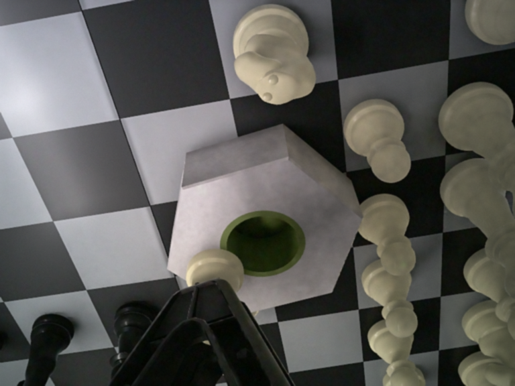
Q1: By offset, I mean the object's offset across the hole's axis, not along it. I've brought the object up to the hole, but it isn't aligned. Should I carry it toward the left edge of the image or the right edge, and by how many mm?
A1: The right edge, 12.6 mm

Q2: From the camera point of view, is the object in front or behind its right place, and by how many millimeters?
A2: Behind, 8.2 mm

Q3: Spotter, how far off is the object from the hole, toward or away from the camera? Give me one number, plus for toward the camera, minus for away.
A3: -8.2 mm
